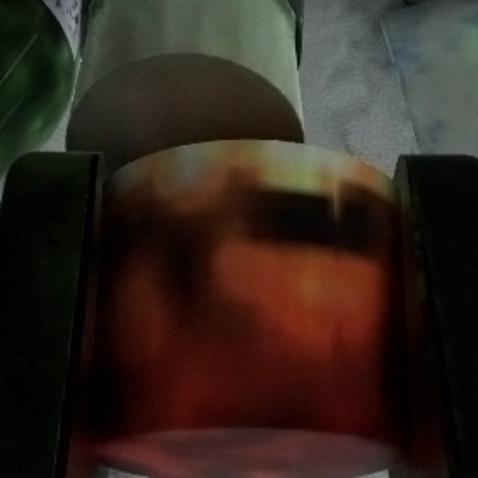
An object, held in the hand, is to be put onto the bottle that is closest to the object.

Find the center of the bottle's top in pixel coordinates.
(185, 154)
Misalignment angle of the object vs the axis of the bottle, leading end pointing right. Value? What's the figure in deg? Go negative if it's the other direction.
0
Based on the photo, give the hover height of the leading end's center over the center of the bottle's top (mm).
8
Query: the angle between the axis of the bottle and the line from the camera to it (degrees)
38
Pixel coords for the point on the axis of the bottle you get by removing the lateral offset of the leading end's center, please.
(182, 214)
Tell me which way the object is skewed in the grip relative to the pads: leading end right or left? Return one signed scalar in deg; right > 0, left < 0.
1
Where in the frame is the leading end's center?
(248, 210)
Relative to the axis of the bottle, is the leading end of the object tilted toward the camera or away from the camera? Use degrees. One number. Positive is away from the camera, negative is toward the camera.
-24
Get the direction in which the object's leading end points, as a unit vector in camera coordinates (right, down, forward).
[0.01, -0.88, 0.47]
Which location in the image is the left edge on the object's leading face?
(95, 208)
